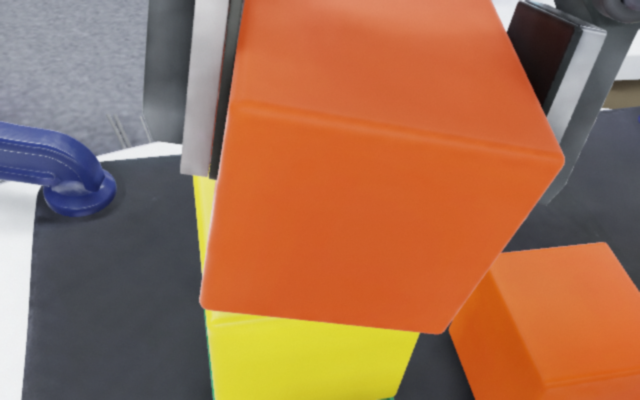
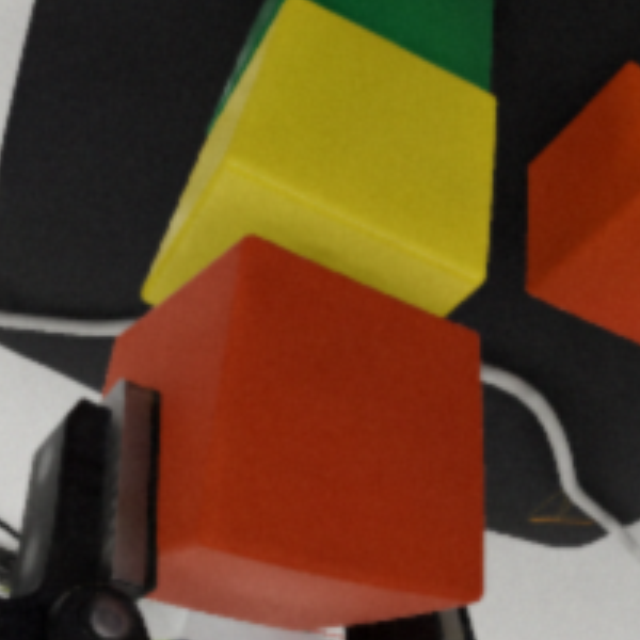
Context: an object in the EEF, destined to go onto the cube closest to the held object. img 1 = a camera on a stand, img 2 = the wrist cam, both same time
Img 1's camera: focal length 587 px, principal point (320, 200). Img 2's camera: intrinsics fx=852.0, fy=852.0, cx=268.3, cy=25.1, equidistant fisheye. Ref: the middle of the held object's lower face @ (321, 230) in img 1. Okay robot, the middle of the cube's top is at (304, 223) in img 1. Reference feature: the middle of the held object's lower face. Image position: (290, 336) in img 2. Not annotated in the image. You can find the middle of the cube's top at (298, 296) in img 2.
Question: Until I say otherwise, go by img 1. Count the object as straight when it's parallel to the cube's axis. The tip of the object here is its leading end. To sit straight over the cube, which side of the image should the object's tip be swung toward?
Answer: Right

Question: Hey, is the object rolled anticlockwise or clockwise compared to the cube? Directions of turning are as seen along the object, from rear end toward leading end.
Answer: clockwise

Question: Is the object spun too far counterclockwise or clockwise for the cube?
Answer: Clockwise

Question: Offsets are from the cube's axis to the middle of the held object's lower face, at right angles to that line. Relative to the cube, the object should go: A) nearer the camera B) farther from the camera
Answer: B

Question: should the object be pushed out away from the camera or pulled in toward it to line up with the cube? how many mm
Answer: pushed out away from the camera, 5.3 mm

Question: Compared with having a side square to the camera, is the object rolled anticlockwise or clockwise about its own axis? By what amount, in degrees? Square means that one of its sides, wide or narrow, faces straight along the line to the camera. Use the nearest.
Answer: anticlockwise, 17°
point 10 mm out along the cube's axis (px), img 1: (307, 194)
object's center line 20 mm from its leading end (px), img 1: (344, 166)
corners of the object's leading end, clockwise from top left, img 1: (221, 140), (410, 170), (443, 338), (197, 313)
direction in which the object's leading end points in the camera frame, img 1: [-0.23, 0.68, 0.70]
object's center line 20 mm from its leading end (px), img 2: (279, 435)
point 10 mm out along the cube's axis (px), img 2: (286, 341)
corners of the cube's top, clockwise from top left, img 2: (223, 159), (489, 282), (353, 395), (136, 301)
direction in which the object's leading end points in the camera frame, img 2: [0.11, -0.65, 0.75]
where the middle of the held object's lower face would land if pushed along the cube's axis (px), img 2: (296, 317)
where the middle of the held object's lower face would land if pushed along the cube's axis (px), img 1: (320, 242)
